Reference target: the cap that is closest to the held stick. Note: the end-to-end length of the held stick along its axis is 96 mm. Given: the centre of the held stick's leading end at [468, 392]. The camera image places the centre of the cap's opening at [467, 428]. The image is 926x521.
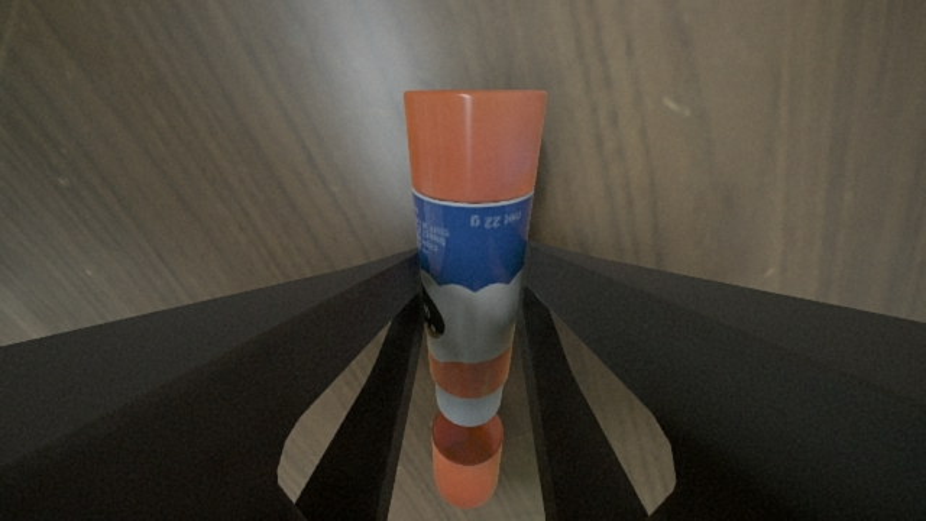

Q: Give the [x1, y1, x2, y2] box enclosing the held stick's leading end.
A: [436, 365, 501, 426]
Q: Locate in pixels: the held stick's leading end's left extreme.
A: [436, 391]
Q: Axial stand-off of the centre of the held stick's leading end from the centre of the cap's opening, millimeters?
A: 14 mm
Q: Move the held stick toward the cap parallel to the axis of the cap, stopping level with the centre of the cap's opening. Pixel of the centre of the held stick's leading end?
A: [467, 419]
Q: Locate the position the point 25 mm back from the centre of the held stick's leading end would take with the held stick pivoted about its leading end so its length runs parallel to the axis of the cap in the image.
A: [470, 337]
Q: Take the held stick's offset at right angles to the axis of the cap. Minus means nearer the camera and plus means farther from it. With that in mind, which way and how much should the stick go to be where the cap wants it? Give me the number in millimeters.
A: -3 mm
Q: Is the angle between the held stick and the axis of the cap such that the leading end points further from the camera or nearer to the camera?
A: Further
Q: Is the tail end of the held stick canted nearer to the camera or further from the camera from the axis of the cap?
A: Nearer
